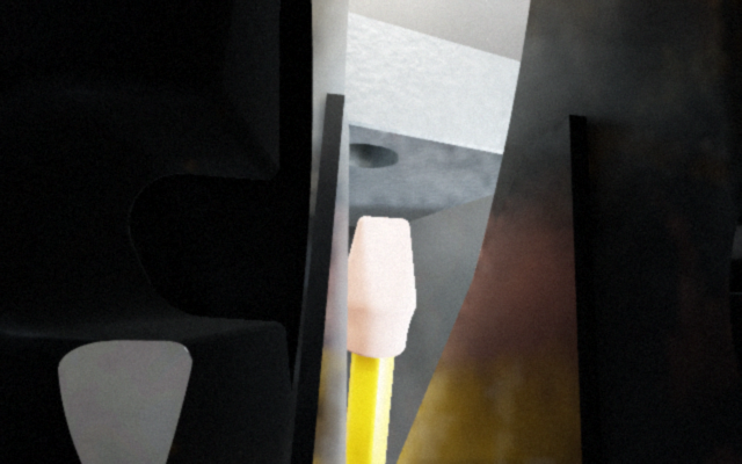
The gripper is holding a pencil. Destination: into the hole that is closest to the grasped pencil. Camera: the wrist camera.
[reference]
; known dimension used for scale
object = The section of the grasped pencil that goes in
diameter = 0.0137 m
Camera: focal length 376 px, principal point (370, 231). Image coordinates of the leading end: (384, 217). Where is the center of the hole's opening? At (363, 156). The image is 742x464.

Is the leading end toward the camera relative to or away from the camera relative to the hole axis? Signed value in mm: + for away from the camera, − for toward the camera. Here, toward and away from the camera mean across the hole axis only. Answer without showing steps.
-7.9

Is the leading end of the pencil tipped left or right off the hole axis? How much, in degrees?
Right, 1 degree

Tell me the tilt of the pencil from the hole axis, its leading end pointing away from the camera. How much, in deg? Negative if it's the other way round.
-12

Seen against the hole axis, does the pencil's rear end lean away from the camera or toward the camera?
Away

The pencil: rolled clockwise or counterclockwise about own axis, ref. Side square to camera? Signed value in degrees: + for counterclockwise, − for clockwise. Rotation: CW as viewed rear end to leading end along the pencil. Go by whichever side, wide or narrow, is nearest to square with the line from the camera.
-20

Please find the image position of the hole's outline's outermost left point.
(327, 154)

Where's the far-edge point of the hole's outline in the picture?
(363, 167)

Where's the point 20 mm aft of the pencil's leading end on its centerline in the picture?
(375, 328)

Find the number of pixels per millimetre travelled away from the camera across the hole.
1.7

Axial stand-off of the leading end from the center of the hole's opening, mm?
13.5 mm

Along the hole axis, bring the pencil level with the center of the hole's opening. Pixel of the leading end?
(388, 143)
